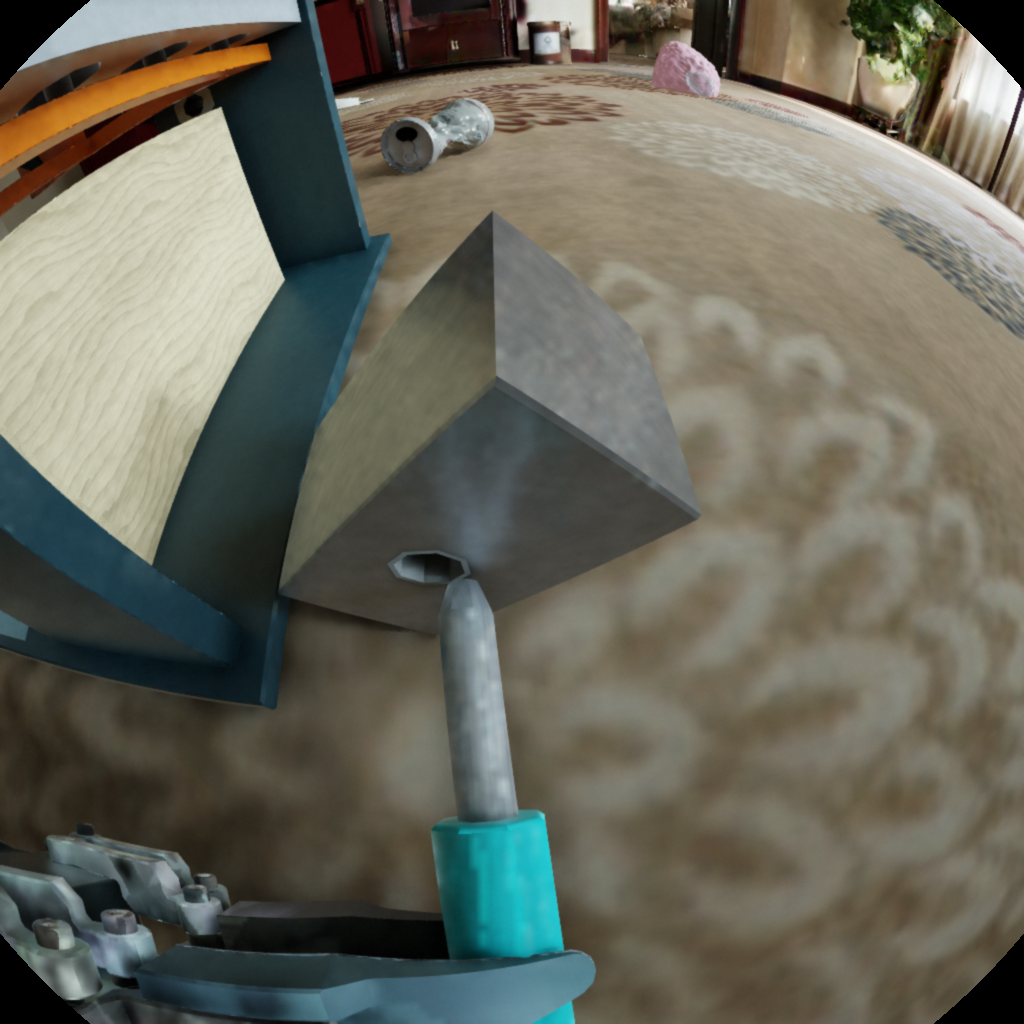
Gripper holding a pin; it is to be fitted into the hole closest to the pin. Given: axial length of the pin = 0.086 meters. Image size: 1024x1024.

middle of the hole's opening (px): x=429, y=569
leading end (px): x=463, y=583
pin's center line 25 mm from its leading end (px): x=477, y=726
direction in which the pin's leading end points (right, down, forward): [-0.12, -0.86, 0.50]
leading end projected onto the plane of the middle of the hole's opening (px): x=463, y=574

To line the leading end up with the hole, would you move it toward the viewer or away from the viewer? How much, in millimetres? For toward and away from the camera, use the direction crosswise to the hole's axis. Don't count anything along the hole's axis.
toward, 1.6 mm

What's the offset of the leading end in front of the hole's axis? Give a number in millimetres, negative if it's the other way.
-1.6

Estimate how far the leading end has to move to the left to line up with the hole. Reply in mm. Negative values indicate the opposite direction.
6.0

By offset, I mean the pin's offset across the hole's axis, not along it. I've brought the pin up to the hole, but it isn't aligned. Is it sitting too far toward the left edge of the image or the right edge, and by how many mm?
The right edge, 6.0 mm

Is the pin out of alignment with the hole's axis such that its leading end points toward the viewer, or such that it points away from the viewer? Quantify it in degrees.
toward, 1°

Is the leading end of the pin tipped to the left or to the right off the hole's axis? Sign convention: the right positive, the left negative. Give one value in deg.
-5

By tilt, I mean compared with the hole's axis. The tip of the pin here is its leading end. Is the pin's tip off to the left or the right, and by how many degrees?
The left, 5°
